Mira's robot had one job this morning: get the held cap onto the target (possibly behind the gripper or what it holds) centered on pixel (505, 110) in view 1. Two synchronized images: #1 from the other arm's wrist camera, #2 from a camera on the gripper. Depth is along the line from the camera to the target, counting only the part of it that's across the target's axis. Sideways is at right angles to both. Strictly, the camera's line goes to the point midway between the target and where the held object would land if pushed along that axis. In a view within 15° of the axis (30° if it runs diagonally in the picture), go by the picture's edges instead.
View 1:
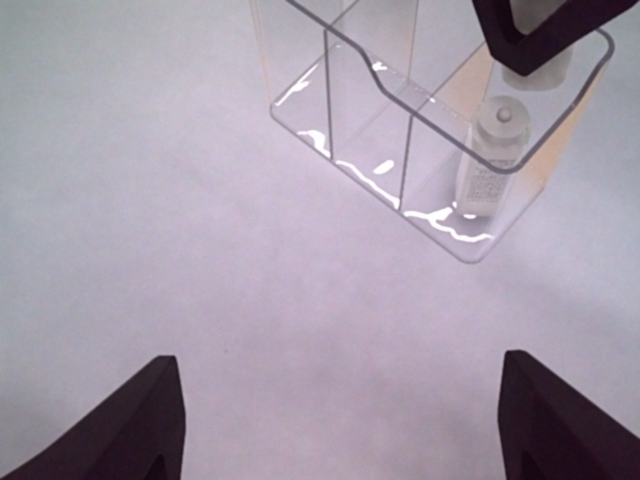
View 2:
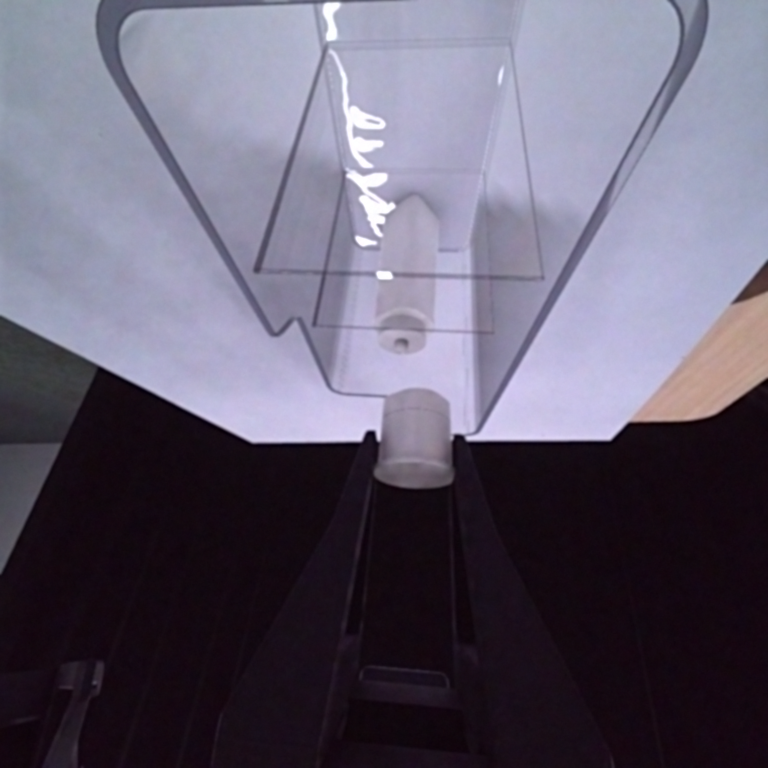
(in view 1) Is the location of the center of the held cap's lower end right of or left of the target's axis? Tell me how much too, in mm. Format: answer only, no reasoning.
4.0 mm right
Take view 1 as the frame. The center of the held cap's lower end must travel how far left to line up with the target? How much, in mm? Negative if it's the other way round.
4.0
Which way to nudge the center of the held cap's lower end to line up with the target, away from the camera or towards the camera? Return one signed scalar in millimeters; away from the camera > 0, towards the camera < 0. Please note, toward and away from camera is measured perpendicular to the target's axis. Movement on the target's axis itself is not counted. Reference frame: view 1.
-5.8
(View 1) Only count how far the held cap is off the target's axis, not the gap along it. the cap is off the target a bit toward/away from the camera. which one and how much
away, 5.8 mm
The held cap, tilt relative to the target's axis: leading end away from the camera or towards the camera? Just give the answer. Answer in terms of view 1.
towards
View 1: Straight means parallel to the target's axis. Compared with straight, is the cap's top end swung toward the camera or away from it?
The top end is swung away from the camera.
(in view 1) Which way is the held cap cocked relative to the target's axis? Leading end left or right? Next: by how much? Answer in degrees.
6° right
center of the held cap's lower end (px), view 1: [533, 66]
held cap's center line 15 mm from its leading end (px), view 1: [539, 35]
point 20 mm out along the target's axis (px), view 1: [516, 78]
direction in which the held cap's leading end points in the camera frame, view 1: [0.11, 0.48, 0.87]
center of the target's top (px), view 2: [401, 350]
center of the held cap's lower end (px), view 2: [416, 405]
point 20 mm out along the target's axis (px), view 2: [397, 398]
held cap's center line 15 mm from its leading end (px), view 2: [415, 444]
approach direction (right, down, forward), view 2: [0.08, -0.90, 0.43]
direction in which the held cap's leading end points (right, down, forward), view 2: [0.07, -0.85, 0.53]
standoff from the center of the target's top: 21.6 mm
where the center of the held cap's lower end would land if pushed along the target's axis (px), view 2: [418, 353]
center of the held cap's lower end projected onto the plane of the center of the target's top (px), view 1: [520, 101]
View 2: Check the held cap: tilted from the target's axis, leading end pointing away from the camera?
yes
